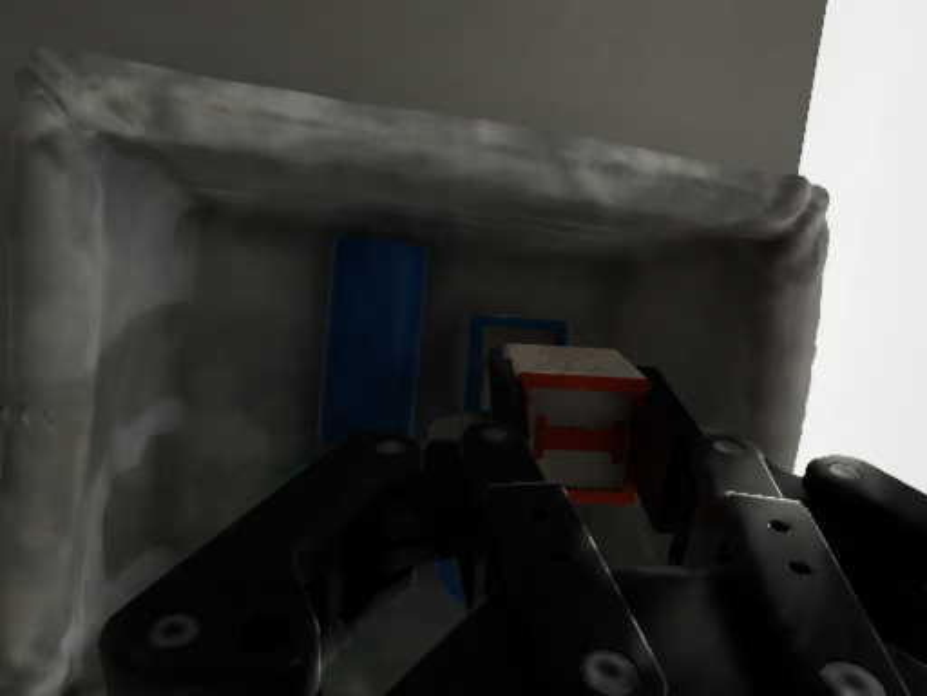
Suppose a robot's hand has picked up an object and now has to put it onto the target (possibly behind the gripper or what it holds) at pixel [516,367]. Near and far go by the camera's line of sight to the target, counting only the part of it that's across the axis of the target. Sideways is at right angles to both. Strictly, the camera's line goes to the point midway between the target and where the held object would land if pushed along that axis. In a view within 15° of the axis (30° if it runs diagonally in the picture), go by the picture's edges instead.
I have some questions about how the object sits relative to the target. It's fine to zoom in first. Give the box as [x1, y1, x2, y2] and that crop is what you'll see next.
[350, 220, 640, 510]
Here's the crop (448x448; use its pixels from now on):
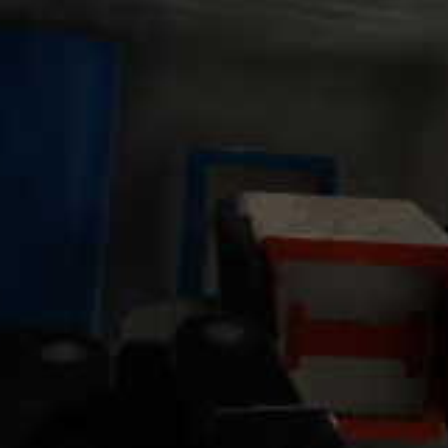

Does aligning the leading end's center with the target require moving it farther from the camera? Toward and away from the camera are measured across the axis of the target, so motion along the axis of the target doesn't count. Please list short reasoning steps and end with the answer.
Leading end at (318, 281), target at (258, 228)
Gap along the axis ≈ 26.5 mm
Pushed straight on, it lands at (278, 263)
Its miss has a component of 31.6 px farther from the camera
Scale that way ≈ 5.06 px/mm
Offset = 31.6 / 5.06 = 6.2 mm
Answer: No

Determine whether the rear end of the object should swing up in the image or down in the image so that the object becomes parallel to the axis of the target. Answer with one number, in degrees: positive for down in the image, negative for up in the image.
-12

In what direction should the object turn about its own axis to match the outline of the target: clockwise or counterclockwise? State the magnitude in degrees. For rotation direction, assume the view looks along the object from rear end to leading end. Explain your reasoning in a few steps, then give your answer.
Across its leading end, its midline runs from (232, 277) to (404, 286)
Matched to the target, that would run from (232, 274) to (404, 288)
So it's rolled about 2° counterclockwise
Answer: 2° clockwise

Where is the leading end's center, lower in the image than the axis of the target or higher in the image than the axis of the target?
Lower

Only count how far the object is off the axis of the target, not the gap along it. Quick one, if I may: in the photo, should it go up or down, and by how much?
Up, 4.9 mm

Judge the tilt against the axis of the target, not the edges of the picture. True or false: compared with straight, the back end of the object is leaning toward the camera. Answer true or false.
true

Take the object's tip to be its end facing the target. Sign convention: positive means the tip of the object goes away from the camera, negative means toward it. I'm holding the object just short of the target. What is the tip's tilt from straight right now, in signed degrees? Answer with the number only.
4
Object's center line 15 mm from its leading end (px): (333, 310)
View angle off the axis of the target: 15°
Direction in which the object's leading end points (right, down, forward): [-0.03, -0.22, 0.97]
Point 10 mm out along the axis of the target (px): (271, 232)
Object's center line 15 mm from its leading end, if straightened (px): (347, 294)
